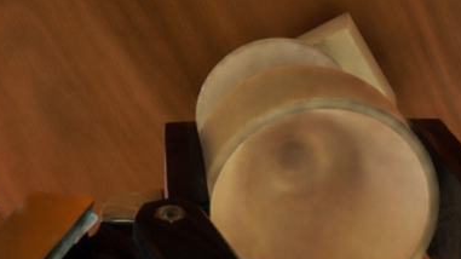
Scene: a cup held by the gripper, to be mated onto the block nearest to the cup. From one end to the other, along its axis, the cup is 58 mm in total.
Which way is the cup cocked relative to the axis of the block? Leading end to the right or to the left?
Left
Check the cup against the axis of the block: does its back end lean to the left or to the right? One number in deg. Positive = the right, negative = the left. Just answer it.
13
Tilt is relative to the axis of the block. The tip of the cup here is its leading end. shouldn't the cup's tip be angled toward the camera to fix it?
yes
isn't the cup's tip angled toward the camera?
no
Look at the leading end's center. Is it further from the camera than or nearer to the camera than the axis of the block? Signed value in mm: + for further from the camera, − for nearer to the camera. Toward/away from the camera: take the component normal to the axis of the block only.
2.3
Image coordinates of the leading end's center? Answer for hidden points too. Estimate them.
(274, 113)
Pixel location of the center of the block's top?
(324, 96)
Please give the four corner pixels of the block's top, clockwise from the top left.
(250, 76), (347, 26), (399, 118), (303, 161)
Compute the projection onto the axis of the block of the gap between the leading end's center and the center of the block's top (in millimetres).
10.3 mm
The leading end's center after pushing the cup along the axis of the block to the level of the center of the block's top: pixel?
(277, 98)
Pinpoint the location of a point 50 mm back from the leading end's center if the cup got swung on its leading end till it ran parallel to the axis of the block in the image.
(252, 214)
